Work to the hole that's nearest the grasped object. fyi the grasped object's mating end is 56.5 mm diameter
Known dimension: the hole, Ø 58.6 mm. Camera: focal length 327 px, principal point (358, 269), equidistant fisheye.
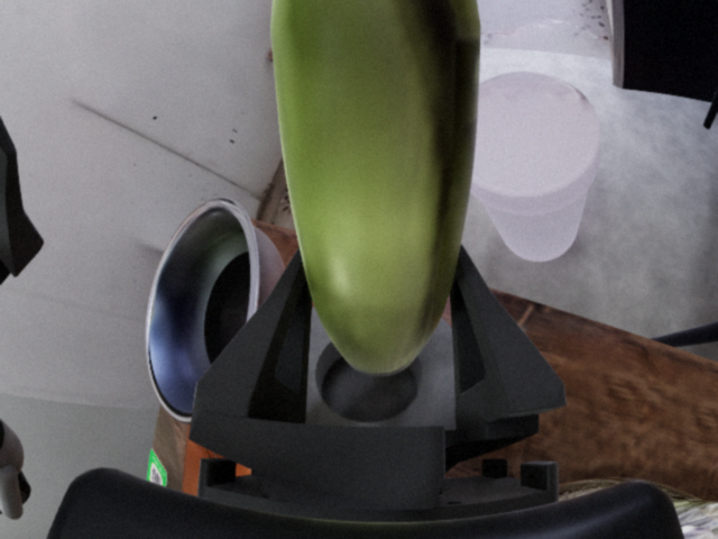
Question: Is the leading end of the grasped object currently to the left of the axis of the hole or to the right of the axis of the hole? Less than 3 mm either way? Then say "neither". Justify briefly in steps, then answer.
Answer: Leading end at (379, 343), hole at (368, 371)
Gap along the axis ≈ 2.7 mm
Pushed straight in, it lands at (379, 345)
Its miss has a component of 11.4 px to the right
Scale that way ≈ 1.79 px/mm
Offset = 11.4 / 1.79 = 6.4 mm
=> right
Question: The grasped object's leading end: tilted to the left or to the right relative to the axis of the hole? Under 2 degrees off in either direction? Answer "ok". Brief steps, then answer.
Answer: Leading end at (379, 343)
50 mm back along its center line: (380, 280)
If it were straight, that would be at (380, 285)
The difference has a component of 0.4 px to the left
At about 2.22 px/mm, that's 0.4 / 2.22 = 0.2 mm
Its tail end leans asin(0.2 / 50) = 0° that way
=> ok
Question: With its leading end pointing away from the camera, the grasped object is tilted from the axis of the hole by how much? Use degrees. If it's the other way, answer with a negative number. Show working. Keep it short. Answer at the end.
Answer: If it were straight, the grasped object would be seen about 31° from end-on
It's seen about 34° from end-on
Its tail end leans 34 - 31 = 3° further from the camera, so its leading end points nearer to the camera
=> -3
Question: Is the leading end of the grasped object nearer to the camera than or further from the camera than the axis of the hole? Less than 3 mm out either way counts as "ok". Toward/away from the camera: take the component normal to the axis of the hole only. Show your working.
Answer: Leading end at (379, 343), hole at (368, 371)
Gap along the axis ≈ 2.7 mm
Pushed straight in, it lands at (379, 345)
Its miss has a component of 25.7 px further from the camera
Scale that way ≈ 1.56 px/mm
Offset = 25.7 / 1.56 = 16.5 mm
=> further
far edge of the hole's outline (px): (368, 327)
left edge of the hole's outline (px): (315, 371)
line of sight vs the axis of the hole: 26 degrees
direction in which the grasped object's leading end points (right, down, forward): [0.05, 0.73, 0.68]
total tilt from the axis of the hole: 3 degrees
